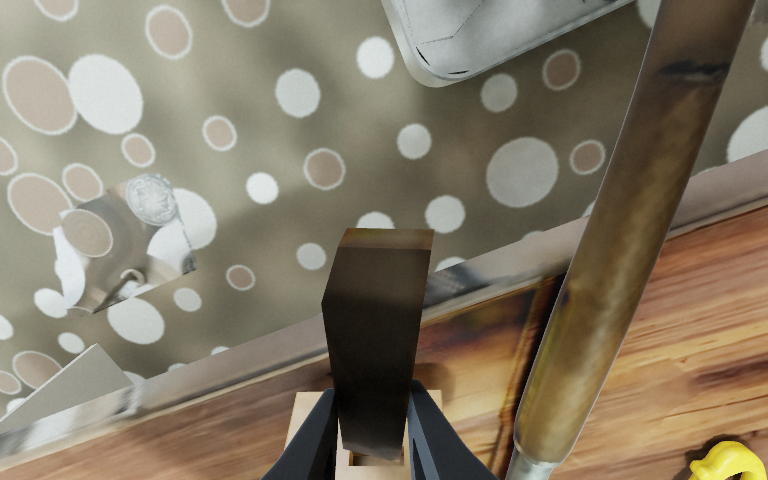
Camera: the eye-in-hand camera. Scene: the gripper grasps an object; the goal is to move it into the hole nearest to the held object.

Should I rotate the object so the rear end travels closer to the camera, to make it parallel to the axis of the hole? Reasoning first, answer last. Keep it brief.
If it were straight, the object would be seen about 21° from end-on
It's seen about 20° from end-on
Its rear end leans 21 - 20 = 1° closer to the camera, so its leading end points farther from the camera
Final answer: No

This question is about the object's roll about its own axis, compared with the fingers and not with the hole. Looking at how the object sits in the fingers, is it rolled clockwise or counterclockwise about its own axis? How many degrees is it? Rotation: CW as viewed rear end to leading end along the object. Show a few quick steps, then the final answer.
Across its leading end, its midline runs from (345, 440) to (401, 453)
Square in the fingers, that would run from (344, 447) to (401, 446)
So it's rolled about 13° clockwise
Final answer: Clockwise, 13°

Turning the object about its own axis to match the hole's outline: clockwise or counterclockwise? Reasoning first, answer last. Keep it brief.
Across its leading end, its midline runs from (345, 440) to (401, 453)
Matched to the hole, that would run from (344, 446) to (401, 448)
So it's rolled about 10° clockwise
Final answer: Counterclockwise

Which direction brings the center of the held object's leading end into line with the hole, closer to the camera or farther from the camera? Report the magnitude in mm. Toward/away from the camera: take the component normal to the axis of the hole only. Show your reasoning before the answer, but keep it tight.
Leading end at (373, 447), hole at (376, 455)
Gap along the axis ≈ 16.9 mm
Pushed straight in, it lands at (377, 464)
Its miss has a component of 8.7 px closer to the camera
Scale that way ≈ 2.77 px/mm
Offset = 8.7 / 2.77 = 3.1 mm
Final answer: Farther, 3.1 mm

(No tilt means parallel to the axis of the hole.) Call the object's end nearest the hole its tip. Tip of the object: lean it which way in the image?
Right

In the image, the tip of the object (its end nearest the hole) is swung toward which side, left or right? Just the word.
left

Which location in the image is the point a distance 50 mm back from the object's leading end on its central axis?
(373, 373)

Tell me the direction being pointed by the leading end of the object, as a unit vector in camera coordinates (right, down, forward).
[-0.02, 0.78, 0.63]
